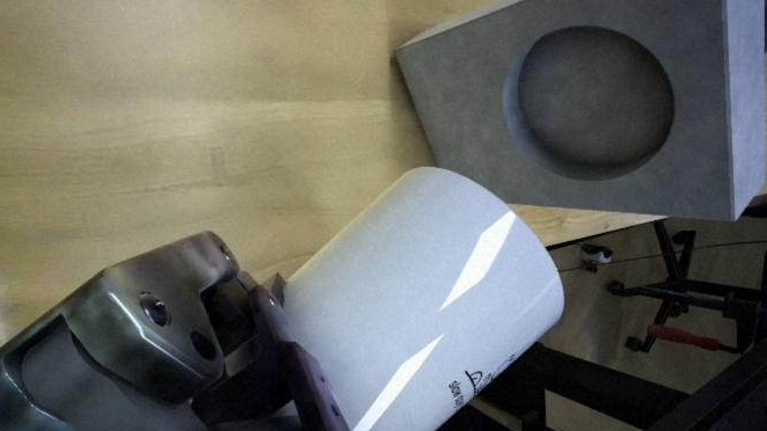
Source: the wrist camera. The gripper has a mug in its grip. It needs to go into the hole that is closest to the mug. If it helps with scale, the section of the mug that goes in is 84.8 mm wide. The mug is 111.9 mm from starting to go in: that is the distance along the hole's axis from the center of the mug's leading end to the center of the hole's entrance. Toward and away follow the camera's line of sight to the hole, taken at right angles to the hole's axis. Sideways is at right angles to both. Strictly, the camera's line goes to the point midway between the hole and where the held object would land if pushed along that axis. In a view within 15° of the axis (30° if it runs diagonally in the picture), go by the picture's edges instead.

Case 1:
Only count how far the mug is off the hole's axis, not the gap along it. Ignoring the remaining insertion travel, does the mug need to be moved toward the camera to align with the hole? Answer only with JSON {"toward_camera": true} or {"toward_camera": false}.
{"toward_camera": false}
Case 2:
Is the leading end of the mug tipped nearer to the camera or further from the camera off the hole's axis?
Nearer
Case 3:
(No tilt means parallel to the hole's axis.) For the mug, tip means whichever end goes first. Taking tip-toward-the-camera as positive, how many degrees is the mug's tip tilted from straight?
5 degrees
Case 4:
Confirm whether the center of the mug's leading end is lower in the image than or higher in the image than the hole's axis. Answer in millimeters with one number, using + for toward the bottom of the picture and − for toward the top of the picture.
14.1
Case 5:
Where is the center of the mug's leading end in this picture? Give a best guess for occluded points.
(468, 250)
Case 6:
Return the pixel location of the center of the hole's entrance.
(575, 111)
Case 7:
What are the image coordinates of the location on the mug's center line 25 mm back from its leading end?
(427, 288)
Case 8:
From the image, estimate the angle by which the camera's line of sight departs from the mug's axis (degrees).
62
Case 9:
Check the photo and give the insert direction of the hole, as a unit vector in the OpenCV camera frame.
[0.74, -0.59, 0.31]
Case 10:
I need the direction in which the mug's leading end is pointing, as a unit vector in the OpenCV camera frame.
[0.76, -0.61, 0.22]
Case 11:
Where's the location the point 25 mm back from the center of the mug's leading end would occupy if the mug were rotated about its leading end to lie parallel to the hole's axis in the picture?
(429, 287)
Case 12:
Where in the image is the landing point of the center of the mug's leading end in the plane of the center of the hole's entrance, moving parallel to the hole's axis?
(607, 120)
